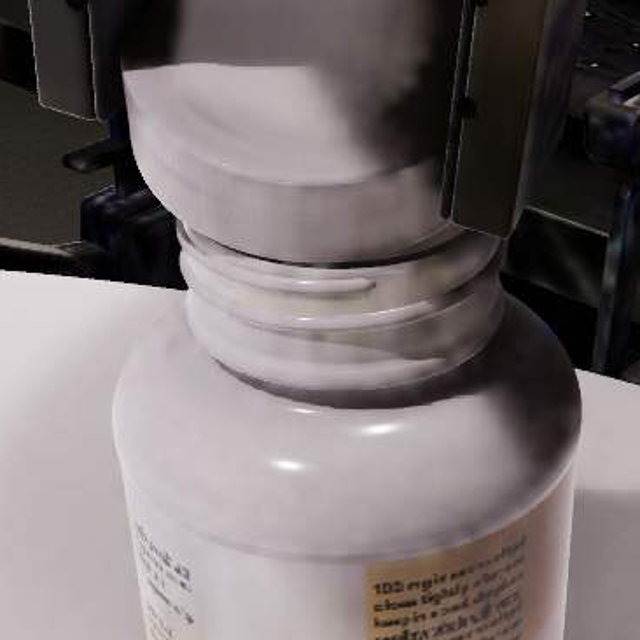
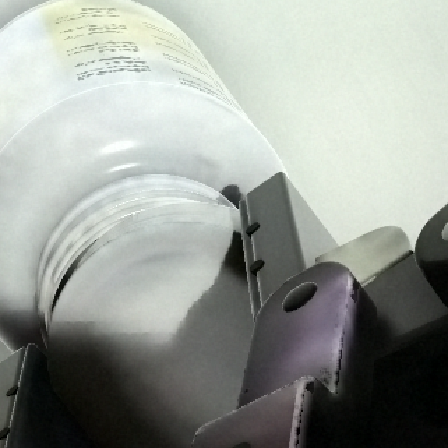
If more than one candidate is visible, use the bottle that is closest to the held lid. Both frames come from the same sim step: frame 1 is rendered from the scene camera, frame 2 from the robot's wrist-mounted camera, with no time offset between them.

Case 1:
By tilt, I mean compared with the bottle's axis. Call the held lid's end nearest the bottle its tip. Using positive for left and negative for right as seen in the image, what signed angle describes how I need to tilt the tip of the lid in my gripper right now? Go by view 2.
13°
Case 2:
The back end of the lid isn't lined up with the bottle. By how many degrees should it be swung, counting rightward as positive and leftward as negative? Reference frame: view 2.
+13°
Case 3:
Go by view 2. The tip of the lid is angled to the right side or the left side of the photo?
It is angled to the right side.
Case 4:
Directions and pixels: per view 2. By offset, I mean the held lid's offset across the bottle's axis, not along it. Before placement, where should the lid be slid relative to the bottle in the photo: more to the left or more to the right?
It should be slid more to the left.
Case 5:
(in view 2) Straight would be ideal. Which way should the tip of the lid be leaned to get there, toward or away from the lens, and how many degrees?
Toward the lens, 16°
